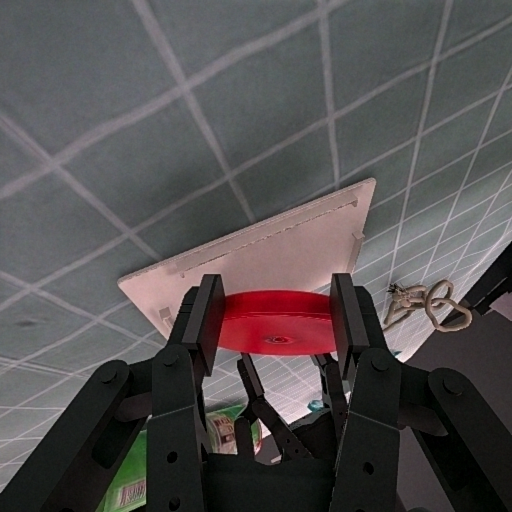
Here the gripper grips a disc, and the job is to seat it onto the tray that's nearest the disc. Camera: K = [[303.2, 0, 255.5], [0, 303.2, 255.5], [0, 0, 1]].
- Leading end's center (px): (279, 319)
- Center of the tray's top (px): (263, 278)
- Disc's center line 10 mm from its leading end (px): (279, 336)
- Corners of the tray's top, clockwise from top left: (109, 286), (380, 177), (350, 274), (178, 352)
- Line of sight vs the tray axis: 61°
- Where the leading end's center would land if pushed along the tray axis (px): (261, 285)
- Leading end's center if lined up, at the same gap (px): (281, 313)
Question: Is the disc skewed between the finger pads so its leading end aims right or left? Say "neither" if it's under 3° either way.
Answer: neither
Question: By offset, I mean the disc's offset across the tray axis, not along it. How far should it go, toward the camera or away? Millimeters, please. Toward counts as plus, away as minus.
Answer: +7 mm
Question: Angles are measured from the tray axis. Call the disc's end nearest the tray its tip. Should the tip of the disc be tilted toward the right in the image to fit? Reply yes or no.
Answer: no
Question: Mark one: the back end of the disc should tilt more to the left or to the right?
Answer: right
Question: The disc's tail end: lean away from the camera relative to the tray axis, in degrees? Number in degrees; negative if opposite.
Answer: 1
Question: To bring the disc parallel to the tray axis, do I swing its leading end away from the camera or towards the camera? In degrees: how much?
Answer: Away, 1°
